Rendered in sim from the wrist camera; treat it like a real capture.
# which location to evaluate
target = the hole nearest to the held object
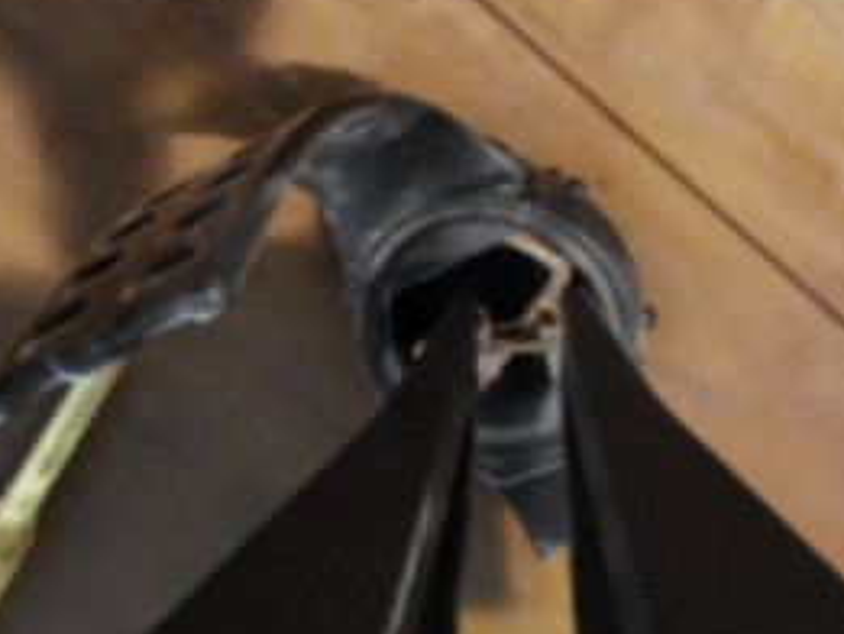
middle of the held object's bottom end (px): (518, 332)
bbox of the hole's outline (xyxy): [379, 226, 606, 435]
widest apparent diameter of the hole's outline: 231 px
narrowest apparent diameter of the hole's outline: 206 px
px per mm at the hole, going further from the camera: 5.8
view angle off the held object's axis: 53 deg
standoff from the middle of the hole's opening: 3 mm
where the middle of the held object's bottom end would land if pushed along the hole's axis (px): (520, 320)
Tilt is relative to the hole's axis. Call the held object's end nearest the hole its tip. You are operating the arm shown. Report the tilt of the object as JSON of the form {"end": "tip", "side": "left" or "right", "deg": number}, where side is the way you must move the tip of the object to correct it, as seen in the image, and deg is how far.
{"end": "tip", "side": "right", "deg": 8}
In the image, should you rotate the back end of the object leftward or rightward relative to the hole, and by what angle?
Leftward, 8°
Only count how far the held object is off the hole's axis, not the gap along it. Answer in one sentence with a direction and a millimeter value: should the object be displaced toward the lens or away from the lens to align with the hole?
It should be displaced 4 mm away from the lens.
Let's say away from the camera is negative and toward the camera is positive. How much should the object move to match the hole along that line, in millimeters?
-4 mm
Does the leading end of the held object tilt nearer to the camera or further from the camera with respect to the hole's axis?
nearer
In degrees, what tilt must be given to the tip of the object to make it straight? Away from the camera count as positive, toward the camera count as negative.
+20°
